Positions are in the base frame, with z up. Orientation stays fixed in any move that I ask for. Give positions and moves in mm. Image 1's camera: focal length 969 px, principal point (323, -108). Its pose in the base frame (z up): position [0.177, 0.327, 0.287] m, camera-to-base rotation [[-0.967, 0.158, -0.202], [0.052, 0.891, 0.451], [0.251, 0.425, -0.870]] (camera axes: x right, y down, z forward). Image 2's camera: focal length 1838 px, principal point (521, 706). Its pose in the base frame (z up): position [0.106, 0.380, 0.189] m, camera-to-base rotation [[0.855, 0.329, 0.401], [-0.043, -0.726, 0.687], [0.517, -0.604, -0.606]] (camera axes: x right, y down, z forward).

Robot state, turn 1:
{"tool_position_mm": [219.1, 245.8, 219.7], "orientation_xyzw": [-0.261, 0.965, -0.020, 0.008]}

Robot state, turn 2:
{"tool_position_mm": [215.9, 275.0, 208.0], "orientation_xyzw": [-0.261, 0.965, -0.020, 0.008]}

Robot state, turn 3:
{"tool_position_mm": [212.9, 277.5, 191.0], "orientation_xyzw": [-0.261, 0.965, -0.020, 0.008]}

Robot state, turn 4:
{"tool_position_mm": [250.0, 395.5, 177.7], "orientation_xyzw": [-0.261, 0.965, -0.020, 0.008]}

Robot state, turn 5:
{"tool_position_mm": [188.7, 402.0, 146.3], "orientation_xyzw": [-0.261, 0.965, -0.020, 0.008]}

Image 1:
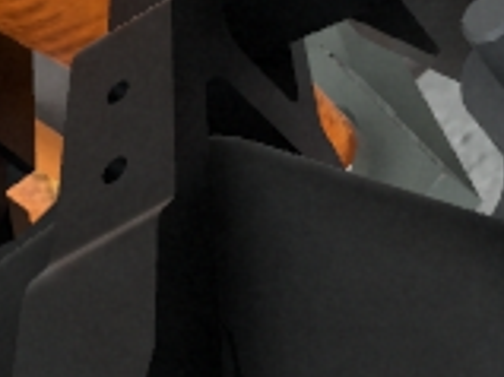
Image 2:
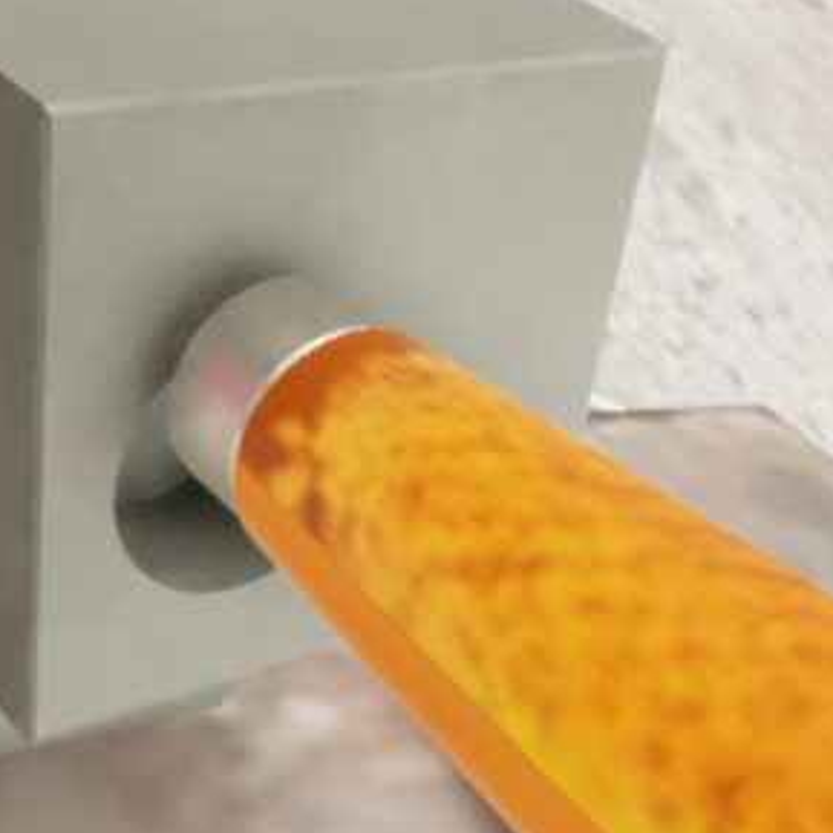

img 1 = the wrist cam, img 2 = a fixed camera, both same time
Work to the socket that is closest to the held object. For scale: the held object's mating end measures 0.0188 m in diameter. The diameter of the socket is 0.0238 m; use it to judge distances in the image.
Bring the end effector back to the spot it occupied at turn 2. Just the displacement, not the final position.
[27.2, -127.0, 61.7]
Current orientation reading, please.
[-0.261, 0.965, -0.020, 0.008]
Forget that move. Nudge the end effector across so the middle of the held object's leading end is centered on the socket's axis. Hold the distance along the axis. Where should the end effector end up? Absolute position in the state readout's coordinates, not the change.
[193.7, 401.6, 137.6]
